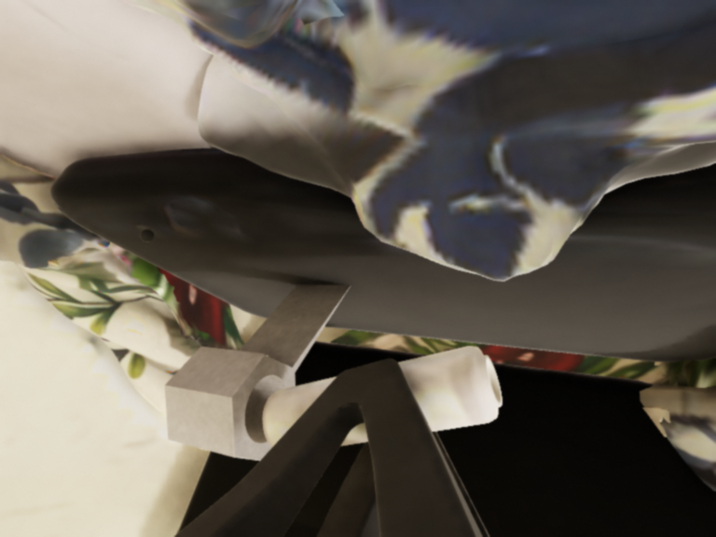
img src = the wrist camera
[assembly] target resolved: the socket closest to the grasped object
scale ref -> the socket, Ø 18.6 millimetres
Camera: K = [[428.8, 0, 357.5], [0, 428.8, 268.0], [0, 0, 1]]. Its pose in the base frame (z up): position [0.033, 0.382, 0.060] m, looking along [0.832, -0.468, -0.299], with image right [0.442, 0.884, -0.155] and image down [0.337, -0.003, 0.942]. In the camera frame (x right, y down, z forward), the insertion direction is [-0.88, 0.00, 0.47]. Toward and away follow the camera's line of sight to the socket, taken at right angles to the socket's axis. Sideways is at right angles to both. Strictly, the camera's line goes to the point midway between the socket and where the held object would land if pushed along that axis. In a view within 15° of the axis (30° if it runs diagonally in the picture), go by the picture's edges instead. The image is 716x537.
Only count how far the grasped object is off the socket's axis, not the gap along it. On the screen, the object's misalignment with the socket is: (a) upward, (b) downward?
(b) downward
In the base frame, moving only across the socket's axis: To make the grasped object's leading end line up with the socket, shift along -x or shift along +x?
+x
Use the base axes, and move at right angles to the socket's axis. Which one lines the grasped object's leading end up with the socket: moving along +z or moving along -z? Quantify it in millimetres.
2.9 mm -z
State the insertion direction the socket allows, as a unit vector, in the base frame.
[0.00, -1.00, 0.00]
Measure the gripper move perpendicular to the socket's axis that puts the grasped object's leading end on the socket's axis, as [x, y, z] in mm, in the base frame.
[4.6, 0.0, -2.9]
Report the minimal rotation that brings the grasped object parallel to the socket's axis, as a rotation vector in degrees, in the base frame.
[17, 0, -2]
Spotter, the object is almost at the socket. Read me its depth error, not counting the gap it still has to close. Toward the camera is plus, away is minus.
+4.4 mm
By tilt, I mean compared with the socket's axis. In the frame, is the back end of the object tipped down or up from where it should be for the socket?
up
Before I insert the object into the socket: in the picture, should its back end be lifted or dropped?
Dropped
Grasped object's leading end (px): (276, 422)
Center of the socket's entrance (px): (267, 408)
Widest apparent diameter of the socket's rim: 70 px
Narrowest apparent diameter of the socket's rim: 40 px
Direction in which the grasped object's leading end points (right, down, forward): [-0.87, 0.30, 0.39]
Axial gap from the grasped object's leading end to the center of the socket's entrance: 7.4 mm
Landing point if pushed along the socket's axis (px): (255, 418)
